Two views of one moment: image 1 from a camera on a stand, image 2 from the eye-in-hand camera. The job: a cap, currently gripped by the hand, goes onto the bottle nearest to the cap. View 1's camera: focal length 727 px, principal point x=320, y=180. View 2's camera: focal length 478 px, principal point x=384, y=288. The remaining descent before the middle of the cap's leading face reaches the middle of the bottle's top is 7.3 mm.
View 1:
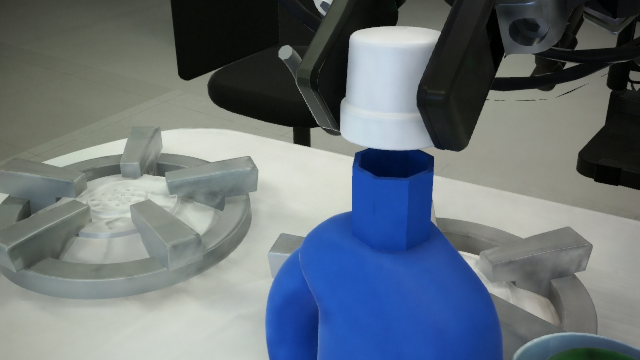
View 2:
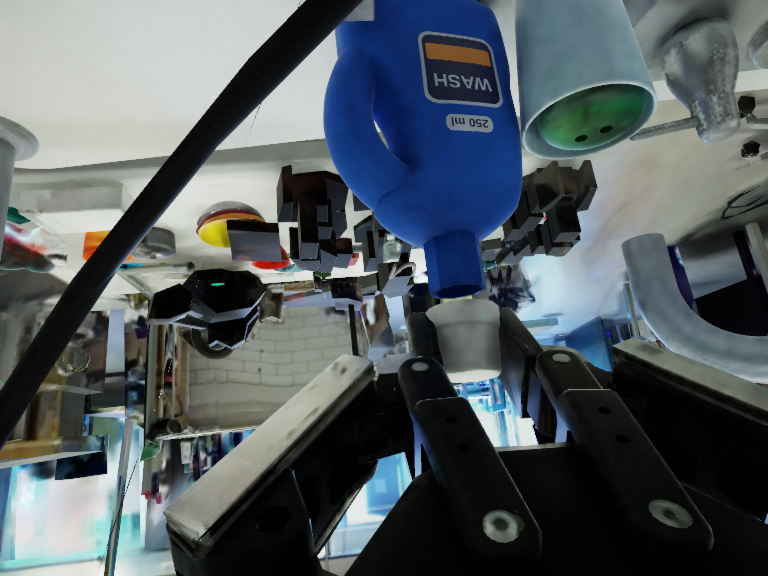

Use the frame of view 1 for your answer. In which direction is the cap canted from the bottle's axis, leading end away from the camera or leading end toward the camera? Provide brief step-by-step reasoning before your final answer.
Leading end at x=395, y=133
20 mm back along its center line: x=397, y=46
If it were straight, that would be at x=398, y=49
The difference has a component of 3.1 px away from the camera
At about 1.38 px/mm, that's 3.1 / 1.38 = 2.2 mm
Its rear end leans asin(2.2 / 20) = 6° that way, so its leading end points toward the camera
Answer: toward
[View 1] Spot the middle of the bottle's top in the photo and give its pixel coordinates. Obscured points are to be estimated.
x=393, y=161
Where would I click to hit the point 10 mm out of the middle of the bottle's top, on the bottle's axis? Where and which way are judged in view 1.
x=395, y=122
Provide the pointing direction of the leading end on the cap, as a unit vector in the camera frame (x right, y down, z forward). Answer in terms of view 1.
[0.01, 0.93, 0.36]
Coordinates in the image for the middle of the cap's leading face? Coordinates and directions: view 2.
x=461, y=311
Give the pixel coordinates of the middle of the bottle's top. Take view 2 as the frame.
x=458, y=291
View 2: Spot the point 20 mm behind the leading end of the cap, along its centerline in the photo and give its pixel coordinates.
x=468, y=368
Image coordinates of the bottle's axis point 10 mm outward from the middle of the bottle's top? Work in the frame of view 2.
x=462, y=319
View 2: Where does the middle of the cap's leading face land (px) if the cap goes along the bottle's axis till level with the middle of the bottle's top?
x=458, y=291
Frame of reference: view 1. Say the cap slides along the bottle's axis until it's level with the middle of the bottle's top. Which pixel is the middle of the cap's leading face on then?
x=394, y=161
